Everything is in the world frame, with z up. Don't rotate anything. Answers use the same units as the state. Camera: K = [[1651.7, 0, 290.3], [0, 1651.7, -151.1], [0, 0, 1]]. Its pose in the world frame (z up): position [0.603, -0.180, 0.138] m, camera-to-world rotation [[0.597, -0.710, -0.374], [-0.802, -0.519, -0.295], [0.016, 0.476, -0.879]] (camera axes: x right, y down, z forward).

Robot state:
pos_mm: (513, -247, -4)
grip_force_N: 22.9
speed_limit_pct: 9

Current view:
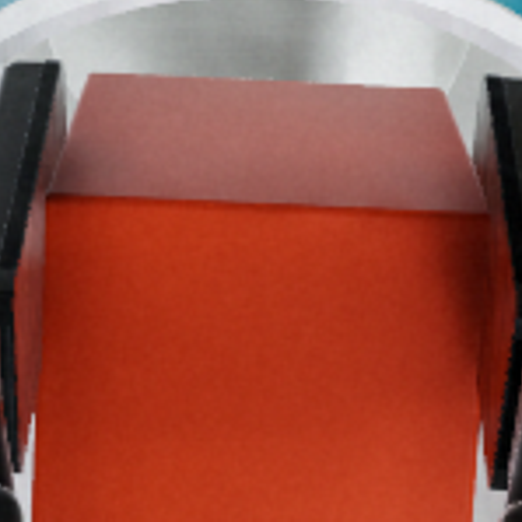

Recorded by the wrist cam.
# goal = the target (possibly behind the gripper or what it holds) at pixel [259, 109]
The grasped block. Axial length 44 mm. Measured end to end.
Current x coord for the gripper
513 mm
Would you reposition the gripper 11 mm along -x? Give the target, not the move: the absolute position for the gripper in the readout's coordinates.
(502, -247, -4)
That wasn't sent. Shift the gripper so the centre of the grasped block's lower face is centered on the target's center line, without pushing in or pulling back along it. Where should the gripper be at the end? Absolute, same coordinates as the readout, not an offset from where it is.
(514, -246, -4)
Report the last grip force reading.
22.9 N
